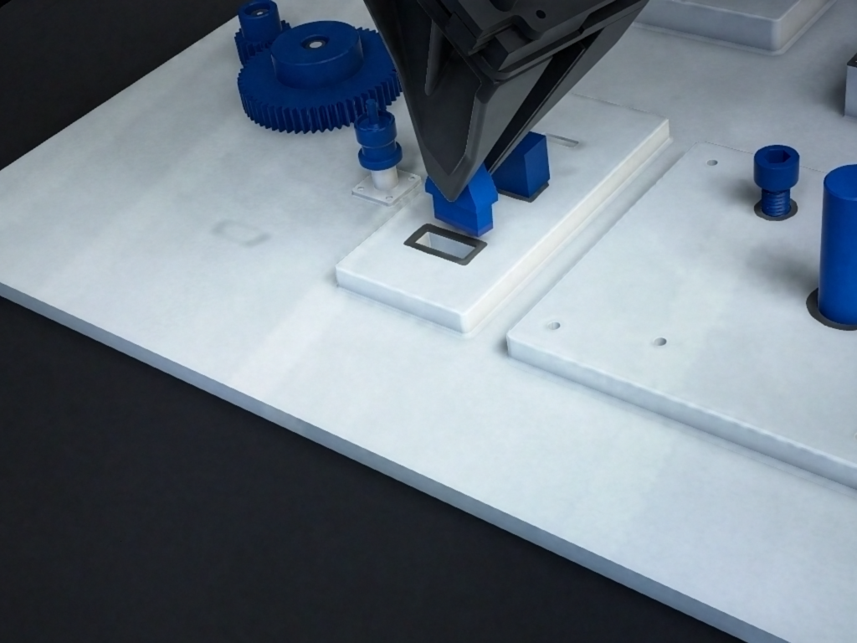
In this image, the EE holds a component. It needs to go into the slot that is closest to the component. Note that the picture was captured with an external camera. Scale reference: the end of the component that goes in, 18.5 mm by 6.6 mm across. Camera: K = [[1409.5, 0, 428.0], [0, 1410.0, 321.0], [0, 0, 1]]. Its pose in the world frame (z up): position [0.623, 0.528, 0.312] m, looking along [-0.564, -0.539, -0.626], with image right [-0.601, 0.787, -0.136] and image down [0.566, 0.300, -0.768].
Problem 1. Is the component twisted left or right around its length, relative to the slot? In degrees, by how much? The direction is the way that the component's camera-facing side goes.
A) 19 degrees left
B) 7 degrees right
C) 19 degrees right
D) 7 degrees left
D
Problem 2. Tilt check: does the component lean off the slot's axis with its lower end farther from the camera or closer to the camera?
Closer
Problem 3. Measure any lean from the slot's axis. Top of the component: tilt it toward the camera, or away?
Toward
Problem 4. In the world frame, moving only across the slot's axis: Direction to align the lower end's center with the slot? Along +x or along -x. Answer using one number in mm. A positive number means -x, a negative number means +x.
-5.8
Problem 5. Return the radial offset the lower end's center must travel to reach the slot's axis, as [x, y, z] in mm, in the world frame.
[5.8, -3.7, 0.0]
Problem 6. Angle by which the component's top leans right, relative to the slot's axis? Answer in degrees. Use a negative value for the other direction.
+3
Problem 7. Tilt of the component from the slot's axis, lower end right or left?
Left
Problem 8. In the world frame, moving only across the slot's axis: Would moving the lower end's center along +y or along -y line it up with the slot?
-y
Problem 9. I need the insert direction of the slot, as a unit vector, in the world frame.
[0.00, 0.00, -1.00]
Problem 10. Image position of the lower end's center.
[463, 222]
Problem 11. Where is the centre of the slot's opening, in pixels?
[444, 243]
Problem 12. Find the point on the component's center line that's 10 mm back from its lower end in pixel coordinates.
[461, 194]
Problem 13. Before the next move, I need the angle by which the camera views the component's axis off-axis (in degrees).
58 degrees
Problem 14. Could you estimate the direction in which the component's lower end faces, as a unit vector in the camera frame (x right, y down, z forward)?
[0.09, 0.81, 0.58]
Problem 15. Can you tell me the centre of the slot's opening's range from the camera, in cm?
43.1 cm
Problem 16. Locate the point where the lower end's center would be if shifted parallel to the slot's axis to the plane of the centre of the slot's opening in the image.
[465, 236]
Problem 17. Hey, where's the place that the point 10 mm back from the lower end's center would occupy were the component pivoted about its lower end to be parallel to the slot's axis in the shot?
[459, 195]
